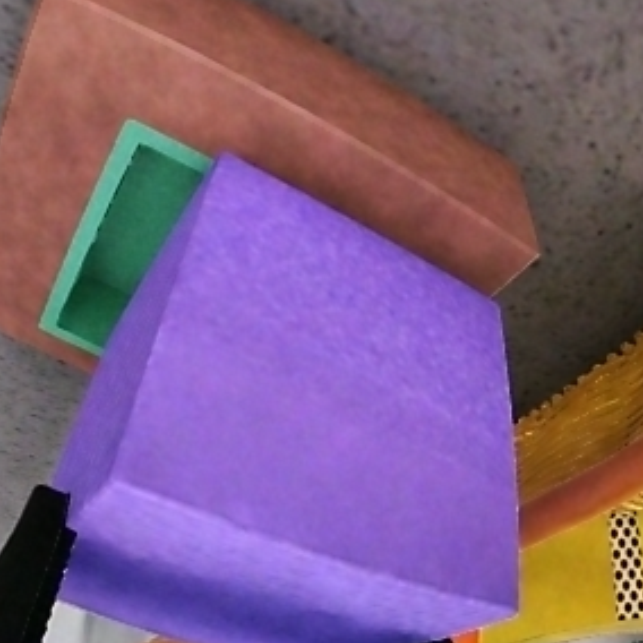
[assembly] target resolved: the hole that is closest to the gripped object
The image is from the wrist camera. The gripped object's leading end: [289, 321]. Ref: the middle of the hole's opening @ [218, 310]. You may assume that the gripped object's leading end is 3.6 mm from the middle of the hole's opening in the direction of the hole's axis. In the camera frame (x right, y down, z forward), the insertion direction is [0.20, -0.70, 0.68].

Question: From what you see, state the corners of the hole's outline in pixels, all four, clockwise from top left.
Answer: [138, 140], [422, 289], [272, 424], [54, 325]
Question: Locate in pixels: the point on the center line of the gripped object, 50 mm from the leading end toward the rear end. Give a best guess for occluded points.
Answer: [247, 557]
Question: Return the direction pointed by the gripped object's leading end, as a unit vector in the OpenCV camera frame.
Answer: [0.19, -0.71, 0.68]
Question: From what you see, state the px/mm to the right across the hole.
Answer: 4.8
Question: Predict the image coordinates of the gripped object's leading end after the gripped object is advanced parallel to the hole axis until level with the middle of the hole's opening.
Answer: [291, 308]
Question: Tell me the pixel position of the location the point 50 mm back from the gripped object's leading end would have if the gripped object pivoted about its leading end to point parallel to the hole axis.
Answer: [246, 555]
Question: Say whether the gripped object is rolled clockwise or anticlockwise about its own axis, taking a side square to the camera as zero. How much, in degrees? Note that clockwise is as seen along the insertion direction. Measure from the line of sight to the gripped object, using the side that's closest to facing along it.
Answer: clockwise, 24 deg
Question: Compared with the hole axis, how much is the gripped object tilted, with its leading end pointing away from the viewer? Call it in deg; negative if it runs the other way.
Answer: -1
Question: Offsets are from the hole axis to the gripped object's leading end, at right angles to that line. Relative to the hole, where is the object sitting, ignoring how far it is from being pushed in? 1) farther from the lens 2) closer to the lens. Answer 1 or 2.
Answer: 2
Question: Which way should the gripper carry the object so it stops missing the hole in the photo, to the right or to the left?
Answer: It should carry it to the left.
